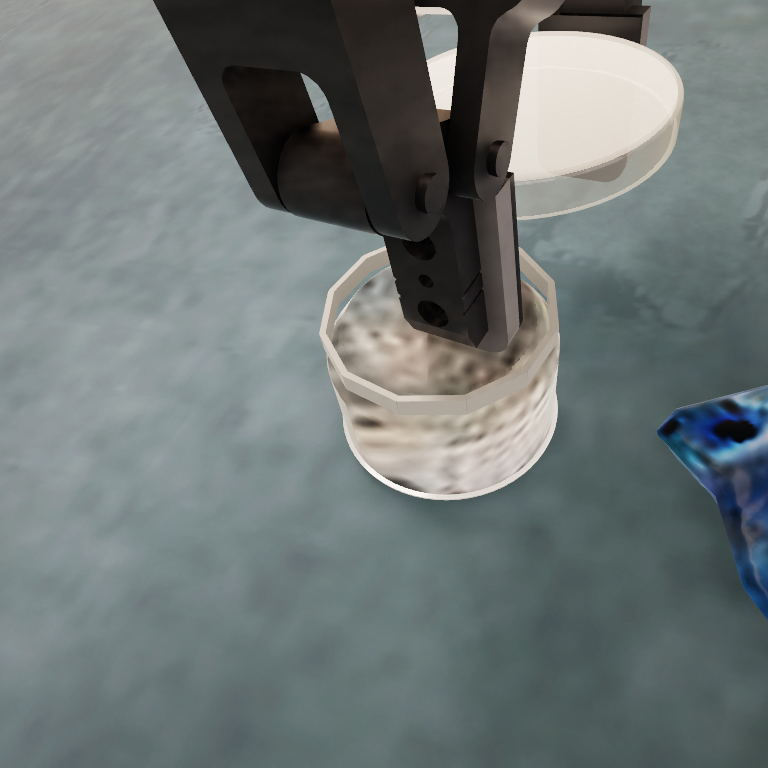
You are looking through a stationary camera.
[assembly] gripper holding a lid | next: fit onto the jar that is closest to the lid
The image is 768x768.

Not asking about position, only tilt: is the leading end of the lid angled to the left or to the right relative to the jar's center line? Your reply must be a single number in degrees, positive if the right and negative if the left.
1.7
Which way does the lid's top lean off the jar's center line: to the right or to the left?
left
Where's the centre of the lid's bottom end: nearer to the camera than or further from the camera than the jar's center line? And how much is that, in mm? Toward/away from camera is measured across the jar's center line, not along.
further, 21.5 mm
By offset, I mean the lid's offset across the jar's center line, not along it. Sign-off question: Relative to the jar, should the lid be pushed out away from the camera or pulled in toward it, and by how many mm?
In toward the camera, 21.5 mm
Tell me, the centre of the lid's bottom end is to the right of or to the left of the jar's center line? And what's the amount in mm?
right, 18.7 mm
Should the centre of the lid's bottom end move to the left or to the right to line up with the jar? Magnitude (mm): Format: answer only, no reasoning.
left, 18.7 mm
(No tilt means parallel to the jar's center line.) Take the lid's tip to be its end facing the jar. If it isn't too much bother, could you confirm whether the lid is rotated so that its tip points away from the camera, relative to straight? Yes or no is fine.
No
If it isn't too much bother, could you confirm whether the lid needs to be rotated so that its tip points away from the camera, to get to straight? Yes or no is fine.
Yes
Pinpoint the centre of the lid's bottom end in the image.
(520, 133)
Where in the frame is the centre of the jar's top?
(436, 307)
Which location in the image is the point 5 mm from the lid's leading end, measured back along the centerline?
(519, 109)
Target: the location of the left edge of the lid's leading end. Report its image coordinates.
(377, 150)
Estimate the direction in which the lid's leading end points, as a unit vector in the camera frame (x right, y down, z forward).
[0.17, 0.65, 0.74]
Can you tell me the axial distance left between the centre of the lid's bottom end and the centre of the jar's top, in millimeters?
26.6 mm
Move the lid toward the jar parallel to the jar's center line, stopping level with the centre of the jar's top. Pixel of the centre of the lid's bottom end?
(517, 237)
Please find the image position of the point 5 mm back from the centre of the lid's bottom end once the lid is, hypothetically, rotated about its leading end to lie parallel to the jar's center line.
(520, 109)
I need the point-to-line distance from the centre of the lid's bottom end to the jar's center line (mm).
28.5 mm
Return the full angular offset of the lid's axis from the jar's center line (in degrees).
2.9°
